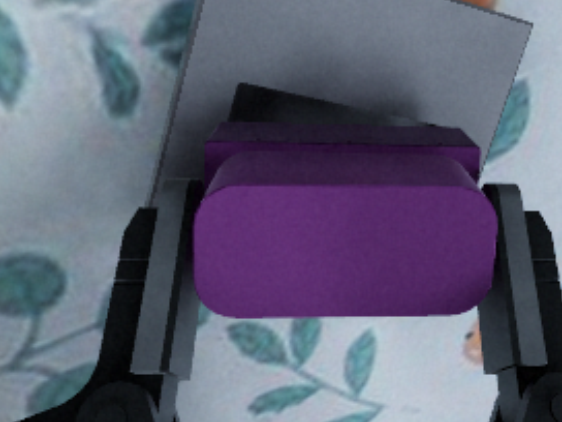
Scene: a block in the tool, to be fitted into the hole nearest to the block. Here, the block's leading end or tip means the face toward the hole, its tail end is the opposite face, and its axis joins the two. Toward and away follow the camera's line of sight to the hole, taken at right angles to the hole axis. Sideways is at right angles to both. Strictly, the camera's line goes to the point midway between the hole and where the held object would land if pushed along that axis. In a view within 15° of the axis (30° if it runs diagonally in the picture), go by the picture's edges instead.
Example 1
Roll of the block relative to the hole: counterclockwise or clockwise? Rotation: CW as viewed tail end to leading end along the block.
counterclockwise

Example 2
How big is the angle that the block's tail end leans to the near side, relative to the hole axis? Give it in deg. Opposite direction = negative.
11

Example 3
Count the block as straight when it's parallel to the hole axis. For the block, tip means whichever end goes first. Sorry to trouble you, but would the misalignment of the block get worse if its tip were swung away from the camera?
Yes

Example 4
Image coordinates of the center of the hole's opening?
(339, 164)

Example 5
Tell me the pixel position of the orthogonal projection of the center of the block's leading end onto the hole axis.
(348, 179)

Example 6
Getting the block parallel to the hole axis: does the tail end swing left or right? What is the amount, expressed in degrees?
right, 7°

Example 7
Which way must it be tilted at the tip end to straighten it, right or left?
left

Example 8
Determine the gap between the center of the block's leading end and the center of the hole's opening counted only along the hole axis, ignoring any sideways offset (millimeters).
10.2 mm

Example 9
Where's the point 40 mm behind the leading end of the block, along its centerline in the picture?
(348, 250)

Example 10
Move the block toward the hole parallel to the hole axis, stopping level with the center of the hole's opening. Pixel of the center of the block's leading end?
(332, 168)

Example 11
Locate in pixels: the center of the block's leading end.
(340, 183)
